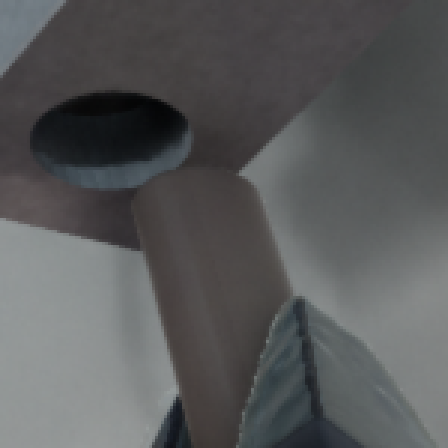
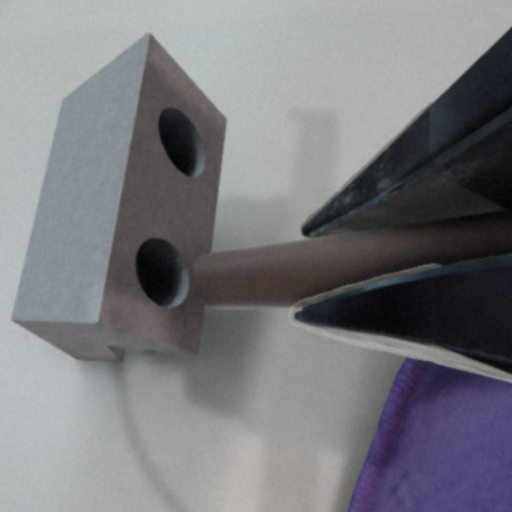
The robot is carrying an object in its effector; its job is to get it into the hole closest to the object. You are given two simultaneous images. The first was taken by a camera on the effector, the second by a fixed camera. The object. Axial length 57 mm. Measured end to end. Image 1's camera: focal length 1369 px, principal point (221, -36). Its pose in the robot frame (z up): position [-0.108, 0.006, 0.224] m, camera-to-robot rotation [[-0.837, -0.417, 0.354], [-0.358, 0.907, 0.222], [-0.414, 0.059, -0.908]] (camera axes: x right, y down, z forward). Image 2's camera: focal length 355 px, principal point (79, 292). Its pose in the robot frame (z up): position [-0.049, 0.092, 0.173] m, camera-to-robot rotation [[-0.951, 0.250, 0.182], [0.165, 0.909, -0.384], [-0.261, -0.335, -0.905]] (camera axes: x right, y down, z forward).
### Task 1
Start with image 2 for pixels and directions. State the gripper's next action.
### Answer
Shift the object 3 mm toward the top of the picture and 9 mm nearer to the camera. Then guide it straight in.
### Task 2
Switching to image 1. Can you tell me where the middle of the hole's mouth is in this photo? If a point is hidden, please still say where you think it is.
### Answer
(113, 142)
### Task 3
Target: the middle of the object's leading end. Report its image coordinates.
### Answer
(197, 201)
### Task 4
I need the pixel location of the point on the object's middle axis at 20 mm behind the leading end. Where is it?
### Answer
(246, 363)
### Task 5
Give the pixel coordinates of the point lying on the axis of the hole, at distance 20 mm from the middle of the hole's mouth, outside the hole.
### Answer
(157, 299)
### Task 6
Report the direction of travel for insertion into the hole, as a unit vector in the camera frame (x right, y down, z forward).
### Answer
[-0.27, -0.67, 0.69]
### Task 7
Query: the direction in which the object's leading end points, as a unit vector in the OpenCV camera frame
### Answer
[-0.25, -0.67, 0.69]
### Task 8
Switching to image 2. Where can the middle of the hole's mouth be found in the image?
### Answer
(164, 273)
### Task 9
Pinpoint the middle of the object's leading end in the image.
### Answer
(211, 281)
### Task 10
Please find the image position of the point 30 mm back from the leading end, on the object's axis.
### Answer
(377, 269)
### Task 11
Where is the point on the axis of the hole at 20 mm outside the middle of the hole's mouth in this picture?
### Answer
(253, 264)
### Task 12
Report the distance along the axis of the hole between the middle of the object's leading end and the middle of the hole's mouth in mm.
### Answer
6 mm
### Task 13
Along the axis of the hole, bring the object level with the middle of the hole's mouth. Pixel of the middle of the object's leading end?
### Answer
(188, 283)
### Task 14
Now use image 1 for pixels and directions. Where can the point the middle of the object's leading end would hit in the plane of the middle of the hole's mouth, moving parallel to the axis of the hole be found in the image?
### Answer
(183, 159)
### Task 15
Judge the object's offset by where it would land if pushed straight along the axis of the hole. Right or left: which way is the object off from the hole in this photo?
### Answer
It's off to the right.
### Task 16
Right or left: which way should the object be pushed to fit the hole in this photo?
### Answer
It should be pushed to the left.
